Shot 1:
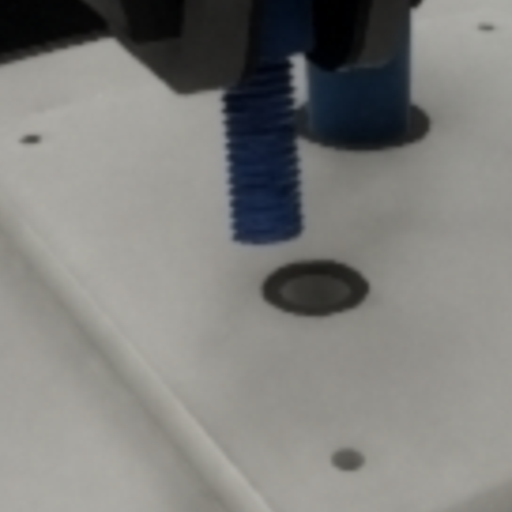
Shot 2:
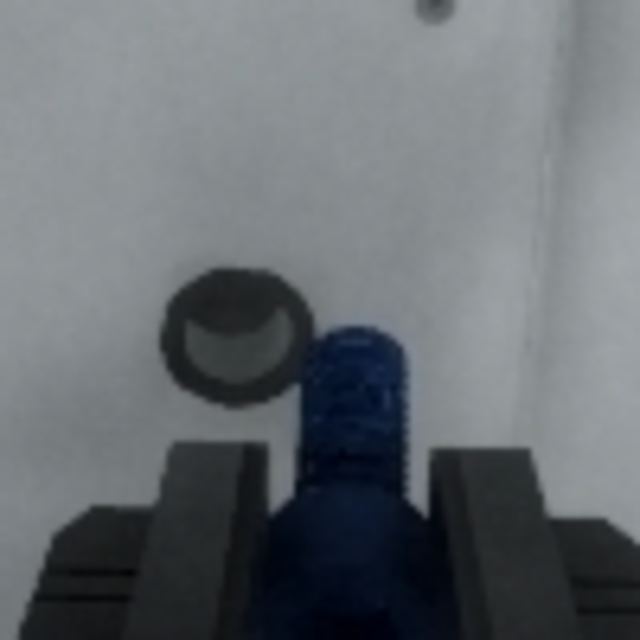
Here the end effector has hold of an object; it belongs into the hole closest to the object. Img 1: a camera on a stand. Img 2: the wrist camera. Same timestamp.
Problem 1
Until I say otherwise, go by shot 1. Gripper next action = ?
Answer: Tilt the object's tail end 16° closer to the camera, pivoting on its leading end. Move the object 5.4 mm right and 7.0 mm farther from the camera. Then push it straight in.
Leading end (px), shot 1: (267, 236)
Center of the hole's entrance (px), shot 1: (315, 287)
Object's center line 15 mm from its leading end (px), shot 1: (259, 103)
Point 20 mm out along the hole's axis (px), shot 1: (313, 138)
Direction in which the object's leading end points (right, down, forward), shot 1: [0.09, 0.92, 0.39]
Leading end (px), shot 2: (354, 362)
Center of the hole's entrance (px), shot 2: (238, 338)
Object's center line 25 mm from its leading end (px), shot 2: (345, 593)
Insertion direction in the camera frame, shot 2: [-0.12, -0.41, 0.90]
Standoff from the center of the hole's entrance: 11.3 mm
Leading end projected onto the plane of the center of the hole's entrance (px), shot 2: (339, 303)
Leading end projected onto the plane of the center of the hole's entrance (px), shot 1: (270, 319)
